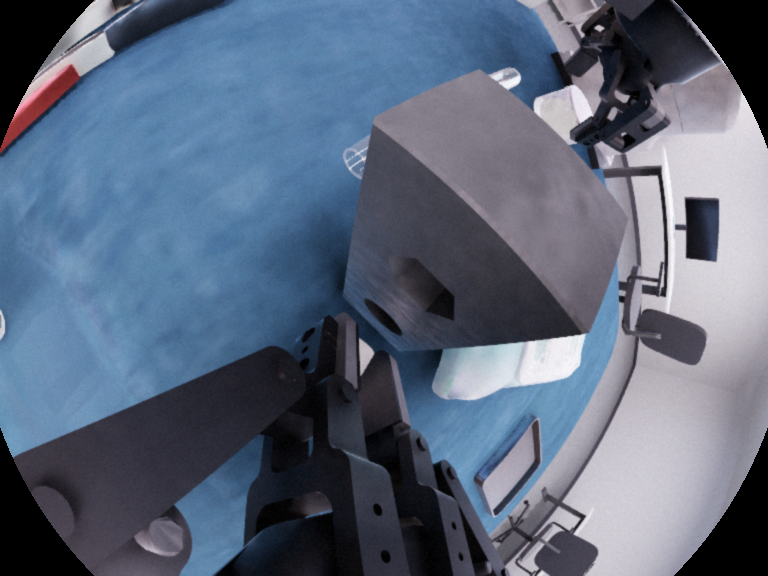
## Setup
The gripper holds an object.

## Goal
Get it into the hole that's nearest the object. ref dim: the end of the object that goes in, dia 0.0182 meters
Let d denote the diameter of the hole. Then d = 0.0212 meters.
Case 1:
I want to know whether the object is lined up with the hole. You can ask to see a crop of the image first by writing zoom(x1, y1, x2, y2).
zoom(320, 280, 420, 380)
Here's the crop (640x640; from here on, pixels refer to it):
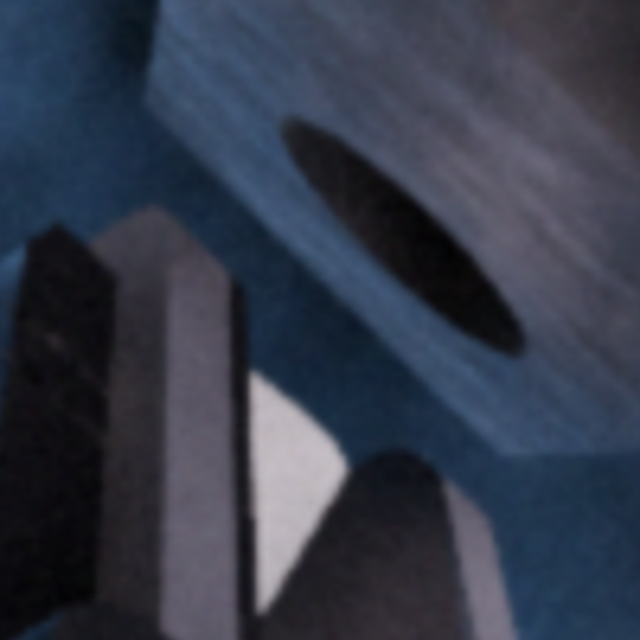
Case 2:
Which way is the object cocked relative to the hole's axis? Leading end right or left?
Left
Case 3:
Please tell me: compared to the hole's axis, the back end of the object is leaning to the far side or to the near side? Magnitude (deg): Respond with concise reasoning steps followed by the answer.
If it were straight, the object would be seen about 85° from end-on
It's seen about 79° from end-on
Its back end leans 85 - 79 = 6° to the near side, so its leading end points to the far side
Final answer: Near side, 6°
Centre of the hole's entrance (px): (401, 239)
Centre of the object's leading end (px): (248, 397)
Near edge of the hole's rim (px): (428, 211)
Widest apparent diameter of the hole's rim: 339 px
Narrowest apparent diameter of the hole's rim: 71 px
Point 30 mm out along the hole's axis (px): (61, 586)
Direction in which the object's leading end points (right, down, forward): [0.56, -0.73, 0.39]
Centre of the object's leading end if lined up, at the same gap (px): (251, 392)
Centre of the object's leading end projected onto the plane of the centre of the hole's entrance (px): (392, 250)
